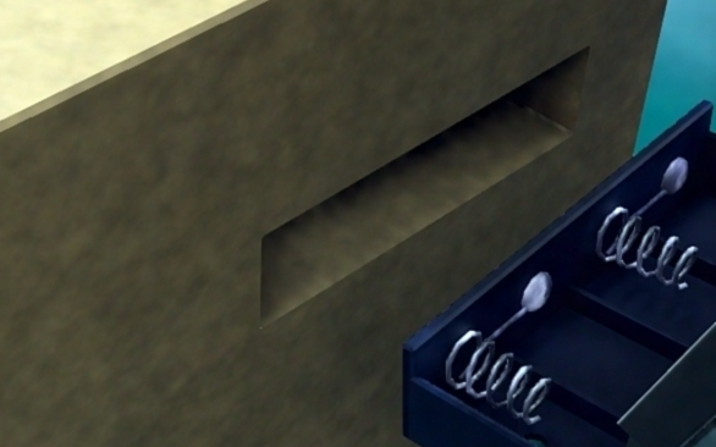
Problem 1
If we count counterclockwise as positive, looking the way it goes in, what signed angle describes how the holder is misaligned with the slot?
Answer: 2°

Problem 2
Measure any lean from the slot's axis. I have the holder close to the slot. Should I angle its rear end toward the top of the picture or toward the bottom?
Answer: Bottom

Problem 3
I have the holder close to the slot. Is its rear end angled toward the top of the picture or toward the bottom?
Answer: Top

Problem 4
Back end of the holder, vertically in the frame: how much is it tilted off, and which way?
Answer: 6°, up
